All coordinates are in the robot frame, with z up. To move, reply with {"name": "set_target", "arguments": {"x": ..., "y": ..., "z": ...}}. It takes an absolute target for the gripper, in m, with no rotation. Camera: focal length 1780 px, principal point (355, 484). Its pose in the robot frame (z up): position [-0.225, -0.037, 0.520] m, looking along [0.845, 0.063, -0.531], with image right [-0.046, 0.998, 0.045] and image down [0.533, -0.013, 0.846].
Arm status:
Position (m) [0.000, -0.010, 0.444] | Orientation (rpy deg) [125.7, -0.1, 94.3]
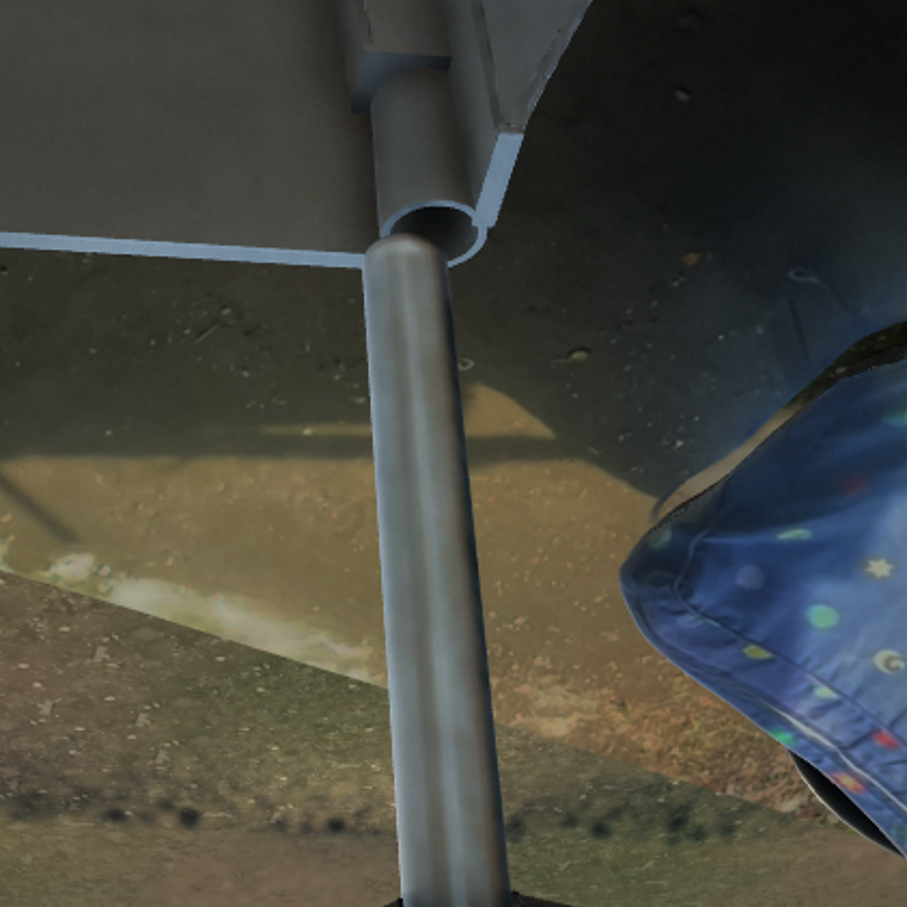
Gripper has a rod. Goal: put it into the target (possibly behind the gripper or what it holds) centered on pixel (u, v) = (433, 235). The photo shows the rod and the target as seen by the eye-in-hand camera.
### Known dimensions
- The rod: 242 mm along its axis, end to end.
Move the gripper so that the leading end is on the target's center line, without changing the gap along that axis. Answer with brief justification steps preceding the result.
Now at [0.000, -0.010, 0.444]
Move by [0.002, 0.005, 0.000]
x: 0.000 + 0.002 = 0.002
y: -0.010 + 0.005 = -0.005
z: 0.444 + 0.000 = 0.444
So: {"name": "set_target", "arguments": {"x": 0.002, "y": -0.005, "z": 0.444}}
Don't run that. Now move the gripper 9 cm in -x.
{"name": "set_target", "arguments": {"x": -0.090, "y": -0.010, "z": 0.444}}
